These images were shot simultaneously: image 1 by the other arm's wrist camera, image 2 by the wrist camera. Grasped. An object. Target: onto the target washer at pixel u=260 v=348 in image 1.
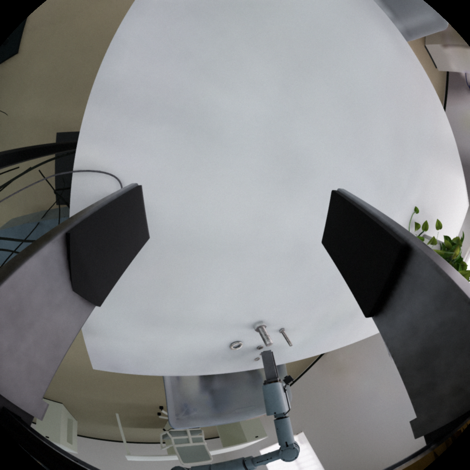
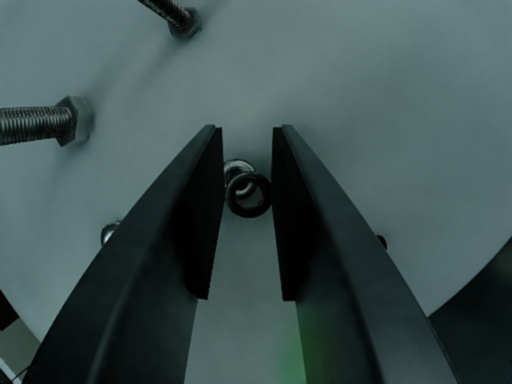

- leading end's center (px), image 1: [262, 353]
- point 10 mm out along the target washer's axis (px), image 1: [261, 350]
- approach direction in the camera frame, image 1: [-0.30, -0.43, 0.85]
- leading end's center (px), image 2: [248, 194]
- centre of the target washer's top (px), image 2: [237, 180]
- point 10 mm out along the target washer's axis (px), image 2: [231, 184]
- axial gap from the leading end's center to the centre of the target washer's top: 14.5 mm
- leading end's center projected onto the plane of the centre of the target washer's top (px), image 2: [255, 186]
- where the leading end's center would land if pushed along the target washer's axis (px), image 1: [260, 349]
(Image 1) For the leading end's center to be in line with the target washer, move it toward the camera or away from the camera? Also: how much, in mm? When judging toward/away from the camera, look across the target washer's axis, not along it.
toward, 8.8 mm
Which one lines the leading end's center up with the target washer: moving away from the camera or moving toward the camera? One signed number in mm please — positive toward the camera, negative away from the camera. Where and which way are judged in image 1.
8.8
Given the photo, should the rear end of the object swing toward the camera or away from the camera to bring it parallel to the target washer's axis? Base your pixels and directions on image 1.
toward
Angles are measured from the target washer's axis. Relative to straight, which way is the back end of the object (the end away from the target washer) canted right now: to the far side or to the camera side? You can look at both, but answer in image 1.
Far side
